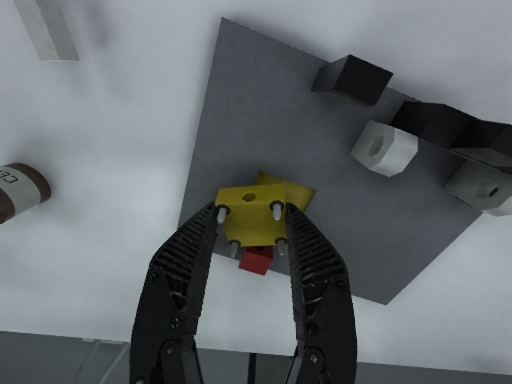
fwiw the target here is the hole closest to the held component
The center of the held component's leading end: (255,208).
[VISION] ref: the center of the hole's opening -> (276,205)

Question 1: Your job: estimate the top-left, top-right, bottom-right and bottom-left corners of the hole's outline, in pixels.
(258,170), (317,190), (292,236), (240,219)
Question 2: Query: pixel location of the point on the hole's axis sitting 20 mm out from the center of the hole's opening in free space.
(277,220)
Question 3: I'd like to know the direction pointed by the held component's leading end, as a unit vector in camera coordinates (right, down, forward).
[0.07, -0.62, 0.78]
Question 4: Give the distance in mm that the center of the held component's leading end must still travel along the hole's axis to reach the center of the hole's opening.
7 mm
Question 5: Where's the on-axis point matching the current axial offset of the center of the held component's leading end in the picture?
(277,210)
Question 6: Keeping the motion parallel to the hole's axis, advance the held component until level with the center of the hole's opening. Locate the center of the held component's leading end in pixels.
(256,203)
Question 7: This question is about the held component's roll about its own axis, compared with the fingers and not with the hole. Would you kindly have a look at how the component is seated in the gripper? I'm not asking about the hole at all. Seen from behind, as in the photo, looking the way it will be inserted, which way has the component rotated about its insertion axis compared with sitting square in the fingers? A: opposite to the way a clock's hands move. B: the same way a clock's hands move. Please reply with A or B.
A
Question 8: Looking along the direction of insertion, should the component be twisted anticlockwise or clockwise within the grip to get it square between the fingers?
clockwise
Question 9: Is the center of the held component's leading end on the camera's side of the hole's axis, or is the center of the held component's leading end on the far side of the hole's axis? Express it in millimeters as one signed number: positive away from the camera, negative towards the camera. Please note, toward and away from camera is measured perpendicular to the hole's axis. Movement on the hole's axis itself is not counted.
-1
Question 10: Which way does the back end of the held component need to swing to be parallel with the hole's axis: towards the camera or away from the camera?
towards
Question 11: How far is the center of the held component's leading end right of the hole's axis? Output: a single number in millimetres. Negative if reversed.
-17
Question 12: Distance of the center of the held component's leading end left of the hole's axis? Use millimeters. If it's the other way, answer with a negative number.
17
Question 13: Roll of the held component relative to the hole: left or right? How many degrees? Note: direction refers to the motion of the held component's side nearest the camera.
27° left
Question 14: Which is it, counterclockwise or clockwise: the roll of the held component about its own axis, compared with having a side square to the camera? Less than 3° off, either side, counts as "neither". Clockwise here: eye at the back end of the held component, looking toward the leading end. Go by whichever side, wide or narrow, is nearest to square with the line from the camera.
counterclockwise
